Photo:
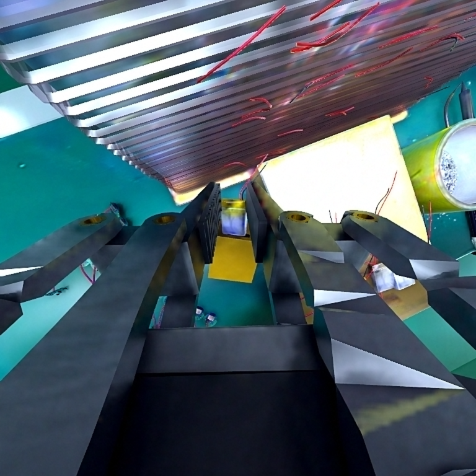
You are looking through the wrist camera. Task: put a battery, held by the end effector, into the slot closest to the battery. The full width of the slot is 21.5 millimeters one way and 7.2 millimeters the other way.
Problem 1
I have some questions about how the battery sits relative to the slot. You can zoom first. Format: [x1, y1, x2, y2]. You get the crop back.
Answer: [180, 140, 300, 260]
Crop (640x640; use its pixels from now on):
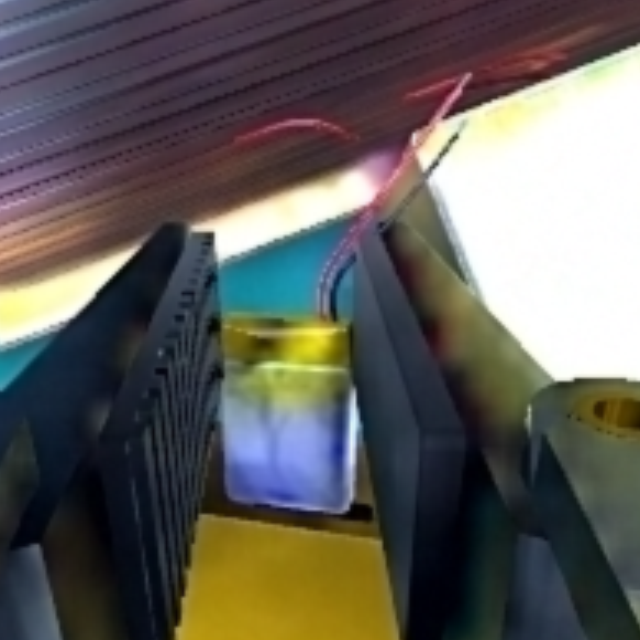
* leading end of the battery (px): [290, 501]
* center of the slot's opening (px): [309, 504]
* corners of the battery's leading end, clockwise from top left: [236, 488], [354, 500], [348, 516], [225, 503]
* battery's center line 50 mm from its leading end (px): [283, 153]
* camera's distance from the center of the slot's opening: 12.7 cm
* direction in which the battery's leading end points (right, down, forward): [0.01, 0.88, 0.48]
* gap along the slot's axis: 2 mm
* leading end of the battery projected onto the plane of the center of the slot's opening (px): [288, 511]
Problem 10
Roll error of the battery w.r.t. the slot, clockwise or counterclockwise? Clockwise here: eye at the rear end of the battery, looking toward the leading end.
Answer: clockwise
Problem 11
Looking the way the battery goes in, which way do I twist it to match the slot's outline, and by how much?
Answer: Counterclockwise, 14.3°
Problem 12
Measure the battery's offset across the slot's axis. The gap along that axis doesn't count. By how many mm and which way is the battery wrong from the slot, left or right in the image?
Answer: 3 mm left
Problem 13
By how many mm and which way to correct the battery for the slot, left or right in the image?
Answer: 3 mm right
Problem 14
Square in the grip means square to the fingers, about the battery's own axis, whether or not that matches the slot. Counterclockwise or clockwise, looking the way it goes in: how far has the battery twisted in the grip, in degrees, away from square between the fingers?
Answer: clockwise, 15.0 degrees
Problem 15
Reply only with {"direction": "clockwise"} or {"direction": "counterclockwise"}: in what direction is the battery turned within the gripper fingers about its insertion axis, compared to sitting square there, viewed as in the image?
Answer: {"direction": "clockwise"}
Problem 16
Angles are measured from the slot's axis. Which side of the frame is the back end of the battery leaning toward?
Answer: Left
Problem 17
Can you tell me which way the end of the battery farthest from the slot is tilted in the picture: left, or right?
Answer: Left
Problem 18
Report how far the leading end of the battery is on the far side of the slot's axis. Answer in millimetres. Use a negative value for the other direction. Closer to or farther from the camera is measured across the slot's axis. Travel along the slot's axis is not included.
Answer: -4
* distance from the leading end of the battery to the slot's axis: 5 mm
